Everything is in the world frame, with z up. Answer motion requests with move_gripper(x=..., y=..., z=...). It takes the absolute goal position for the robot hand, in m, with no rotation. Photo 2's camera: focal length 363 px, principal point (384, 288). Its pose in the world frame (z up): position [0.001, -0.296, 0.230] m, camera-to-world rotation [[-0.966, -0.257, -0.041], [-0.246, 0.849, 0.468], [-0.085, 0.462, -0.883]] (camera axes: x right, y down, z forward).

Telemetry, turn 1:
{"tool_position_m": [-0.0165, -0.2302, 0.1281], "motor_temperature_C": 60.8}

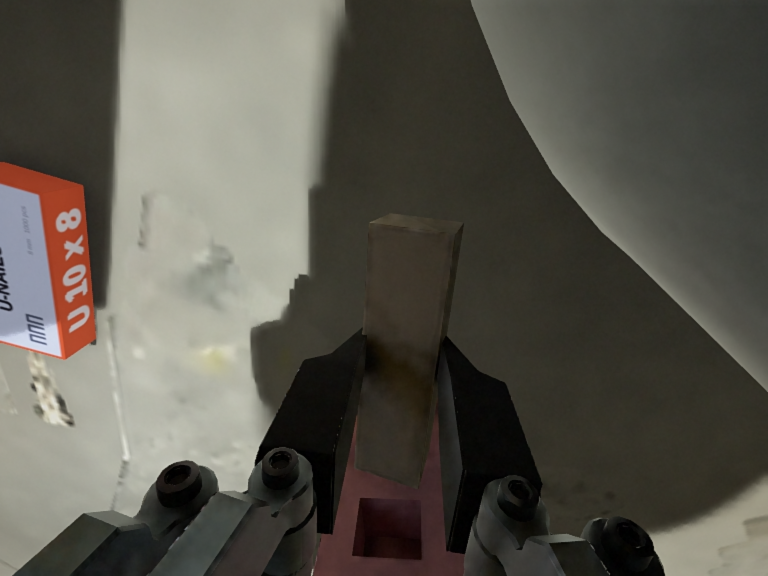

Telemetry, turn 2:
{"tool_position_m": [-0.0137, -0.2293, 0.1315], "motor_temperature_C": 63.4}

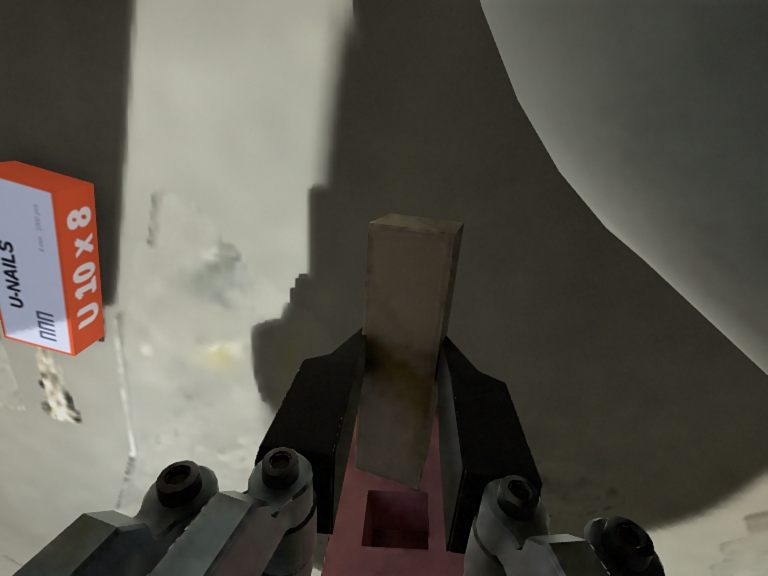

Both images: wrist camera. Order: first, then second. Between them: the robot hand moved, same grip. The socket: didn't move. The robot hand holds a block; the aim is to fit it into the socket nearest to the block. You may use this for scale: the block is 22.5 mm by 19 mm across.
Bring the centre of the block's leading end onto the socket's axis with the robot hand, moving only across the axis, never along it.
move_gripper(x=-0.0134, y=-0.2292, z=0.1316)
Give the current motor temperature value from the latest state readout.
63.4 C
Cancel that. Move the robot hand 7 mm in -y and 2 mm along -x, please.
move_gripper(x=-0.0157, y=-0.2363, z=0.1315)
